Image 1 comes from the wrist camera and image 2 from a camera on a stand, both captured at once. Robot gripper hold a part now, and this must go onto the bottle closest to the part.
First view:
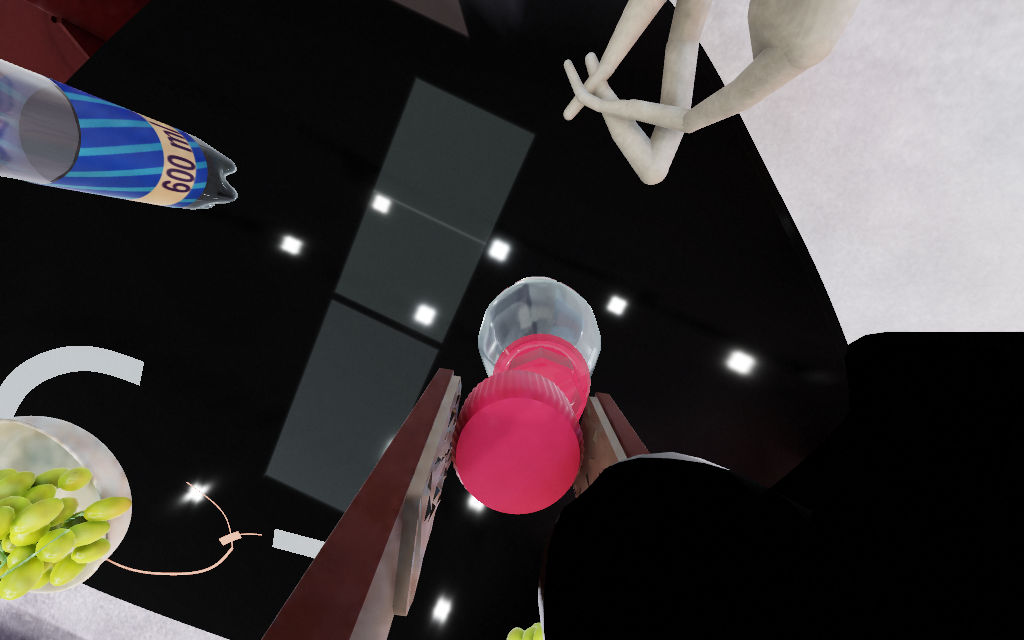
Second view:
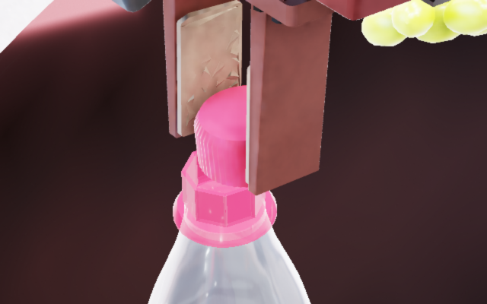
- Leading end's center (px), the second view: (249, 155)
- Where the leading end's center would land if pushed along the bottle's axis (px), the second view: (249, 171)

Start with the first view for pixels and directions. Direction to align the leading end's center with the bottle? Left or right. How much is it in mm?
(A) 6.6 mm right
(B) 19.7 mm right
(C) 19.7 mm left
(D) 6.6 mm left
A

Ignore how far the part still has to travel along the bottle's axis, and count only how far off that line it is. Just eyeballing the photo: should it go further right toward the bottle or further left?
It should go further right.
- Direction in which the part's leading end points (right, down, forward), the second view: [0.09, 0.79, 0.61]
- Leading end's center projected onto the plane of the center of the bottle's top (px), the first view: (517, 415)
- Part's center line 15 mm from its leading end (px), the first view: (517, 454)
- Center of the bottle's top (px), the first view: (541, 400)
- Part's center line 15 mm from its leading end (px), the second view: (244, 115)

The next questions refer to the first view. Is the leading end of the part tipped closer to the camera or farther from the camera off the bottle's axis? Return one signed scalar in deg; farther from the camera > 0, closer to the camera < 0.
1
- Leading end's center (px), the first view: (516, 425)
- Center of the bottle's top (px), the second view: (223, 169)

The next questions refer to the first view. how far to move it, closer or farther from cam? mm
closer, 4.6 mm
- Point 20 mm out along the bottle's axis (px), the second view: (220, 117)

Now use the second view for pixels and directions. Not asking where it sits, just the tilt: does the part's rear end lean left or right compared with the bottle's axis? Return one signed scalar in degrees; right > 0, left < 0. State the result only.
-3

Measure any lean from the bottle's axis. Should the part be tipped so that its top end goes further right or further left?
right
